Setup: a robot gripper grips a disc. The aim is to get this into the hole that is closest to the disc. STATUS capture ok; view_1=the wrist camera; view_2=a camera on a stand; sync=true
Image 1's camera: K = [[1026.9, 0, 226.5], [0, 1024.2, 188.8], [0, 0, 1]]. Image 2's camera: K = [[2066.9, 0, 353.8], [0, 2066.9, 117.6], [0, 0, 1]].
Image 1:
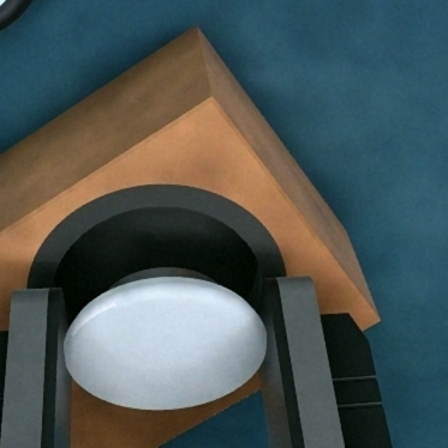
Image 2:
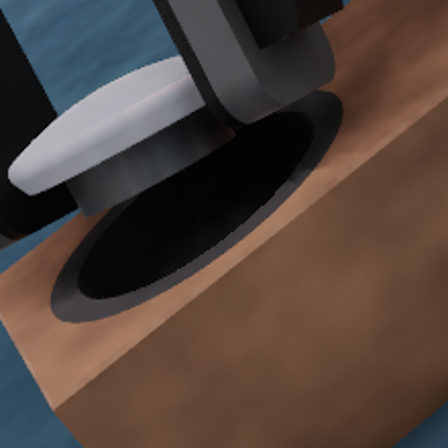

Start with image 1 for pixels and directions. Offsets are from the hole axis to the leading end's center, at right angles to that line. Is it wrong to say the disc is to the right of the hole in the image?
No

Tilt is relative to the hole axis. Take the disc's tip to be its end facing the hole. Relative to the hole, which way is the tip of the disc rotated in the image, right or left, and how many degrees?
Right, 1.6 degrees

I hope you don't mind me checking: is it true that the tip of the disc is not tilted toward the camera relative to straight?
No

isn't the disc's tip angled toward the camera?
yes

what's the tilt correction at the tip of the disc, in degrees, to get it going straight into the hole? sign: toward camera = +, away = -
-15.5°

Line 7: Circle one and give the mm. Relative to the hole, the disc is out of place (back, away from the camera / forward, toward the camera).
Forward, toward the camera, 1.6 mm
